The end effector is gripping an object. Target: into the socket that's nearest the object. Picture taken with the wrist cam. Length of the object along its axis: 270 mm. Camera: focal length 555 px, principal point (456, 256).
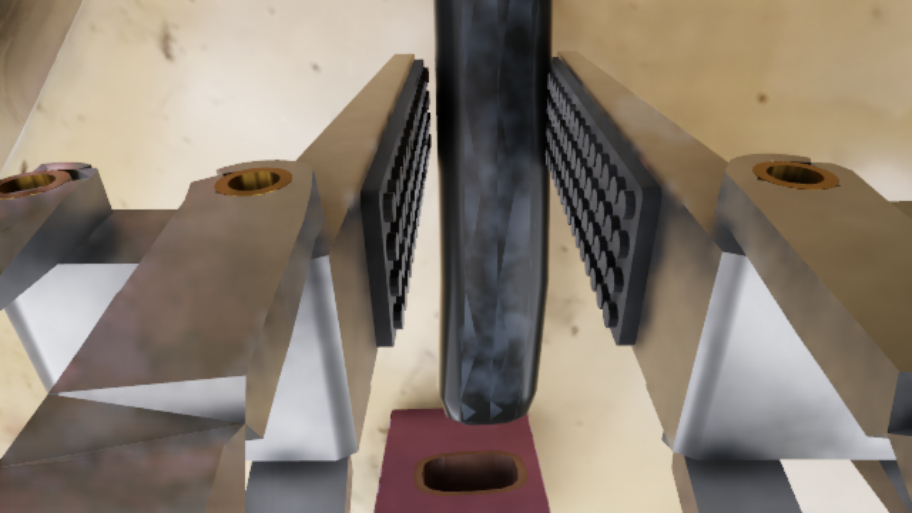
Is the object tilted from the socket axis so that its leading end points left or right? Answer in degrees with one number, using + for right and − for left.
-1
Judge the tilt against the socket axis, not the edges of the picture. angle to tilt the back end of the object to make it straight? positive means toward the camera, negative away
-5°
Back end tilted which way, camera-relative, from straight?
Toward the camera.
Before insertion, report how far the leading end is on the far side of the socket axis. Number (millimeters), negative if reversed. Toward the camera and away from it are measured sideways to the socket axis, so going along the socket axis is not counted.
-3.3
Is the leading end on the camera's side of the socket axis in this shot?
yes
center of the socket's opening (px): (470, 471)
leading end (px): (486, 415)
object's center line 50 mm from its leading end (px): (487, 239)
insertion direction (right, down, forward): [0.02, 0.95, 0.30]
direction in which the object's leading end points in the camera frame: [0.01, 0.93, 0.38]
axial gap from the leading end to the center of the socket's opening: 20.7 mm
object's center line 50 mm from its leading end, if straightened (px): (485, 234)
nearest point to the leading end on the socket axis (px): (468, 408)
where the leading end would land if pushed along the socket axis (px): (486, 479)
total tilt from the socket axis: 5°
